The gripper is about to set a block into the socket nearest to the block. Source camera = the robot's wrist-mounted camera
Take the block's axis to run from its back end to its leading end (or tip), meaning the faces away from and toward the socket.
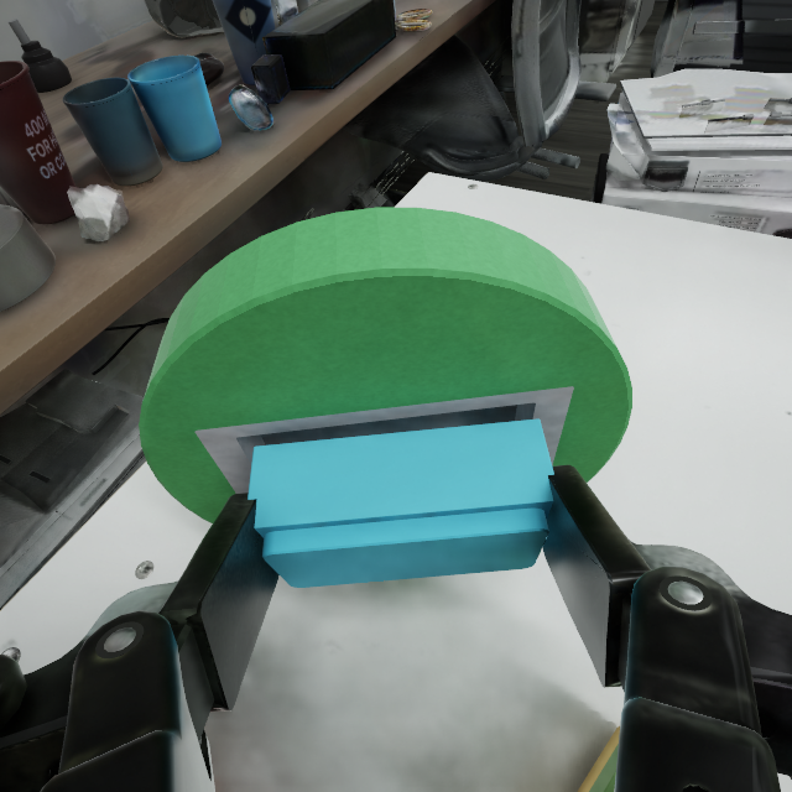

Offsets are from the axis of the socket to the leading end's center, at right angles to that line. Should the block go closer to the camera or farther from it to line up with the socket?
Farther
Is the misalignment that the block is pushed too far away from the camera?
No
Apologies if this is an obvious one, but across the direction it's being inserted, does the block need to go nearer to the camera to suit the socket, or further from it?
further
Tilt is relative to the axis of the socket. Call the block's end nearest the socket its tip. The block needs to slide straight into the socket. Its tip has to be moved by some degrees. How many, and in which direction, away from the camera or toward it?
5 degrees, away from the camera.
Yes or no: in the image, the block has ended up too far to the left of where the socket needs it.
No
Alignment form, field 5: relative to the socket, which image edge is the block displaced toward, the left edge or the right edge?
Right edge
